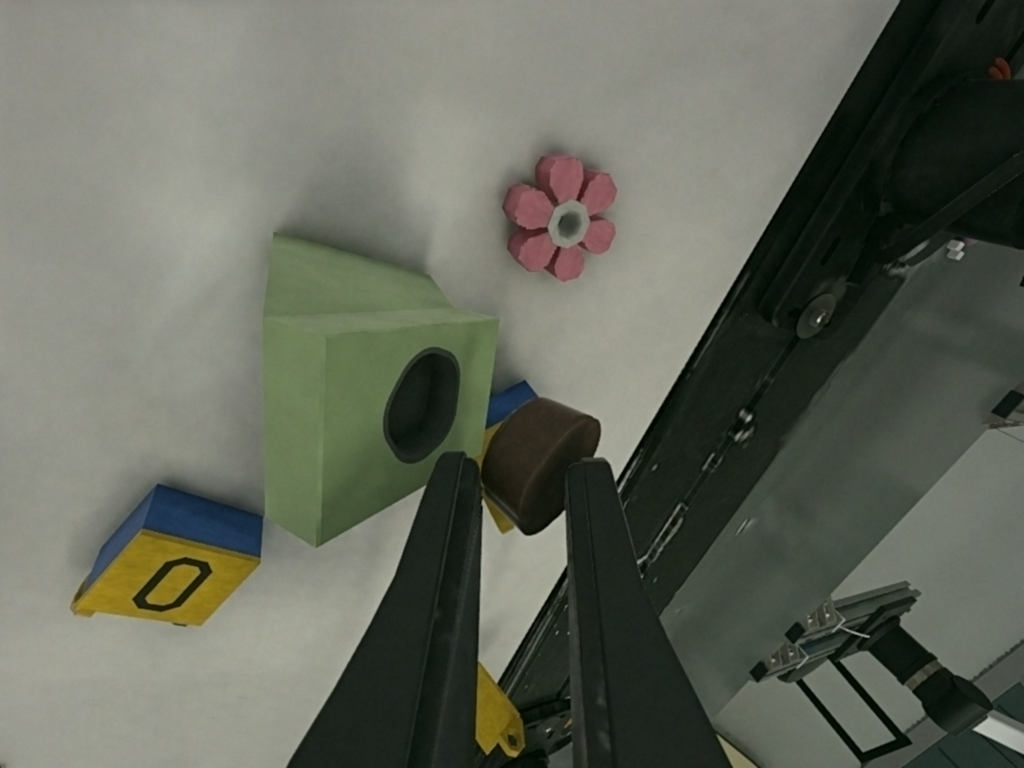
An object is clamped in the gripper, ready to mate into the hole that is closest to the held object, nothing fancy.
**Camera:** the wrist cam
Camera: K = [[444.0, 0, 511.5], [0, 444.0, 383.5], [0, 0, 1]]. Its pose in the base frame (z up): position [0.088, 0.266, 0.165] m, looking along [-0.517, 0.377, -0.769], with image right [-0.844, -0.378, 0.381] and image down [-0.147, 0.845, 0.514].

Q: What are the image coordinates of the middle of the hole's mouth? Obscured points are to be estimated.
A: [426, 405]

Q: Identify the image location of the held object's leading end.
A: [506, 439]

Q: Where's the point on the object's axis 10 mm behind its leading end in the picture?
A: [540, 462]

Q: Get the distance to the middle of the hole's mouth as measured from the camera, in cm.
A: 11.8 cm

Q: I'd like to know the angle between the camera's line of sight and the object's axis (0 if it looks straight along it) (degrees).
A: 62°

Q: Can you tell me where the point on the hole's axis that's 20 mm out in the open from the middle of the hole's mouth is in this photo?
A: [491, 428]

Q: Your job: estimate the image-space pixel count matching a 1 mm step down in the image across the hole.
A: 3.8

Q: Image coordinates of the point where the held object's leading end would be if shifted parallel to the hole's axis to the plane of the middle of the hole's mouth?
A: [416, 406]

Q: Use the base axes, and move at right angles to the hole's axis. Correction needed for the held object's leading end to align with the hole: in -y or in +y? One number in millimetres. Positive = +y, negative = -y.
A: 0.7

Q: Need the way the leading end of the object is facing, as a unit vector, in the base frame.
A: [0.42, 0.12, -0.90]

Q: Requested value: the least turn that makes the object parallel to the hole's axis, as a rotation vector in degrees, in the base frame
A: [9, -9, 3]

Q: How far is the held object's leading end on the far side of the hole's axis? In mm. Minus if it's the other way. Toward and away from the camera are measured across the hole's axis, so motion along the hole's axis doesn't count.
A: -4.1

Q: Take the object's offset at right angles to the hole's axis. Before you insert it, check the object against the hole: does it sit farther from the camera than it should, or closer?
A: Closer

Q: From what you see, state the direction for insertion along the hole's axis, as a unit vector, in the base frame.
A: [0.54, 0.27, -0.80]

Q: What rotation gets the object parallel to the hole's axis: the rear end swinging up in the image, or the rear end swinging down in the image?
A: up

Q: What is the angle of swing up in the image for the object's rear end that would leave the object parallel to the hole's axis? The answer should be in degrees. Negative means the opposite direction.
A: 12

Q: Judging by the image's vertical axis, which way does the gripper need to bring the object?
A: Up

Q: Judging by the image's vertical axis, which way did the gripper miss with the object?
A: Down

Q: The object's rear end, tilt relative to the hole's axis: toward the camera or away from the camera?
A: toward

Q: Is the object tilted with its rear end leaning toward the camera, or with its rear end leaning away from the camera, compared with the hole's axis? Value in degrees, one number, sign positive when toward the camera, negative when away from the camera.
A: 5
